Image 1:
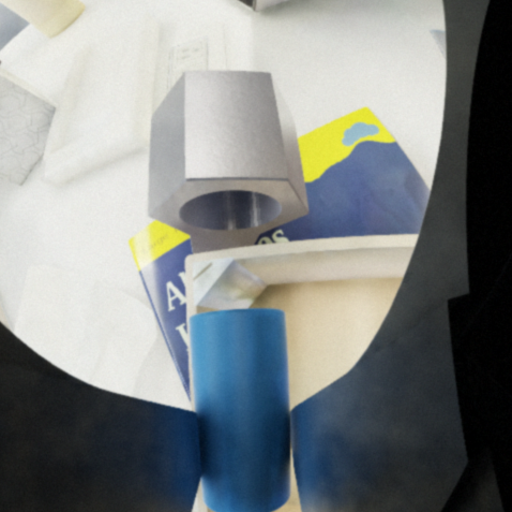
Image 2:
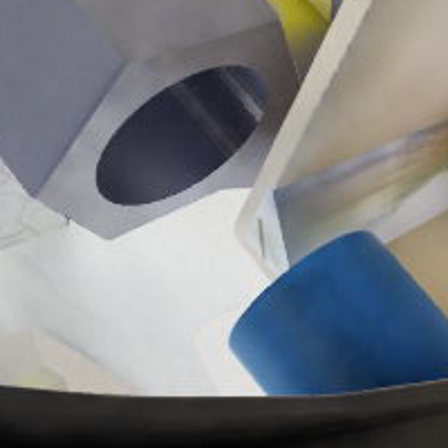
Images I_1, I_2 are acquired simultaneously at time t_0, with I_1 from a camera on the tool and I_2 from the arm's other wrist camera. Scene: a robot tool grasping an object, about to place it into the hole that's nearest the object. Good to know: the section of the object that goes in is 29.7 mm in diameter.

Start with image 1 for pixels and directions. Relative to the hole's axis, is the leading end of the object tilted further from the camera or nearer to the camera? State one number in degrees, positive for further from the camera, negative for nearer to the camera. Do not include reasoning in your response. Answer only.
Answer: 0
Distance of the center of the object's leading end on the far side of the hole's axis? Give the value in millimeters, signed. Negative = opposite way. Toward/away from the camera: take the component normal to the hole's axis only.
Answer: -1.9
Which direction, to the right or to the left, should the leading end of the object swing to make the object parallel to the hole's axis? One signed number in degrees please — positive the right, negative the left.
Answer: 1
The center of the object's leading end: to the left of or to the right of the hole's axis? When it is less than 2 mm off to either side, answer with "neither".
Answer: neither
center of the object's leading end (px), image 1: (236, 313)
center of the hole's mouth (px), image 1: (230, 212)
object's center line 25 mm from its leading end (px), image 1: (241, 394)
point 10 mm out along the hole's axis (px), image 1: (232, 241)
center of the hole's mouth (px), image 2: (187, 139)
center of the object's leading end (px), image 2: (301, 287)
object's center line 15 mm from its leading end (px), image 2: (359, 358)
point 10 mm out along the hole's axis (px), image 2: (222, 182)
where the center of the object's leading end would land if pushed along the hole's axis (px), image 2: (179, 139)
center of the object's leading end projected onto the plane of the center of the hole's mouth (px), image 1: (230, 210)
